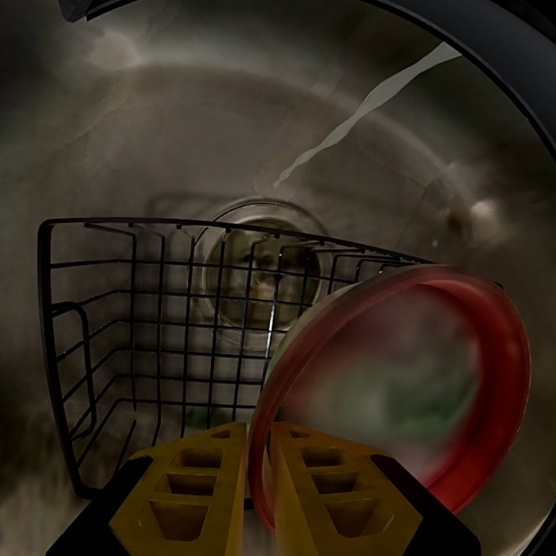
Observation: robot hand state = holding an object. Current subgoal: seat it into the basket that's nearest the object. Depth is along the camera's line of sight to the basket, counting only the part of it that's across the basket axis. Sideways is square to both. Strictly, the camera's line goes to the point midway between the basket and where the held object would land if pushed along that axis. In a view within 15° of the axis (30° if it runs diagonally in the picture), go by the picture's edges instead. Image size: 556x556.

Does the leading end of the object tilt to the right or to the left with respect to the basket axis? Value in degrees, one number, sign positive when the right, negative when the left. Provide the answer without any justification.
0
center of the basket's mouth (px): [294, 395]

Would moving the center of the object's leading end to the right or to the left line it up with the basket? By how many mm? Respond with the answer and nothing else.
31.5 mm left

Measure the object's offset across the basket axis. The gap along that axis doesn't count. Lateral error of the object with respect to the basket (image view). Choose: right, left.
Right
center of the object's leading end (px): [374, 394]
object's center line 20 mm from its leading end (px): [395, 416]

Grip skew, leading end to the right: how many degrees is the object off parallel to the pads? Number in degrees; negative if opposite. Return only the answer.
-4
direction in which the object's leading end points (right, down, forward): [-0.07, -0.30, 0.95]
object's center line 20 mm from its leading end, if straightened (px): [397, 419]

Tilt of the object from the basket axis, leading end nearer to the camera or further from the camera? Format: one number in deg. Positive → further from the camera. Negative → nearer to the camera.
4

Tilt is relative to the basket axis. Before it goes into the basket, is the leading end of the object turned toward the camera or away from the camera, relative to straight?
away
